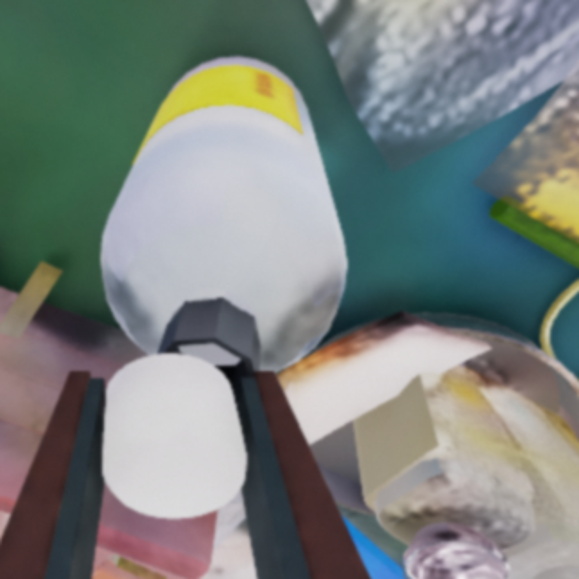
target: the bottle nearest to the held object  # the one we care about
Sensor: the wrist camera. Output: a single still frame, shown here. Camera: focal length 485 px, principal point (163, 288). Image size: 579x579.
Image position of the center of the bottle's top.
(204, 378)
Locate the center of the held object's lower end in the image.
(168, 401)
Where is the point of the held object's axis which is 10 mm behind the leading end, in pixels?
(170, 439)
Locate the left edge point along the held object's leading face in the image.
(104, 396)
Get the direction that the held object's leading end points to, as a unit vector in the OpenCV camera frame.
[-0.01, -0.56, 0.83]
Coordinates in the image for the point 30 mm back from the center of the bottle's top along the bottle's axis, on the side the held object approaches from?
(181, 500)
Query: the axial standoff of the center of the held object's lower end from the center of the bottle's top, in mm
6 mm
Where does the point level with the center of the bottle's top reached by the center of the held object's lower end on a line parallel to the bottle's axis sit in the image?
(173, 383)
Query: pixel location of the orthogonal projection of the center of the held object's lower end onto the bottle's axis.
(201, 396)
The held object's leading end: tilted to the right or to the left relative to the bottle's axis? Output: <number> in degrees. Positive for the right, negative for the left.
-12
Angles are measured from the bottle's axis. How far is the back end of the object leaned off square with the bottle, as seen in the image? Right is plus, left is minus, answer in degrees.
12°
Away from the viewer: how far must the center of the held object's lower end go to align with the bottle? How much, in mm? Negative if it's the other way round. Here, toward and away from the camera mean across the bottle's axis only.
-4
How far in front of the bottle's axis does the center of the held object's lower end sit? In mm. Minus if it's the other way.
-4
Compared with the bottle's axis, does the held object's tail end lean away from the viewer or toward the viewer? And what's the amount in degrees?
Toward, 2°
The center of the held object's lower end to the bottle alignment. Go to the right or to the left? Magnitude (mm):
Right, 6 mm
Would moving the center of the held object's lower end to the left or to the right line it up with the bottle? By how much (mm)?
Right, 6 mm
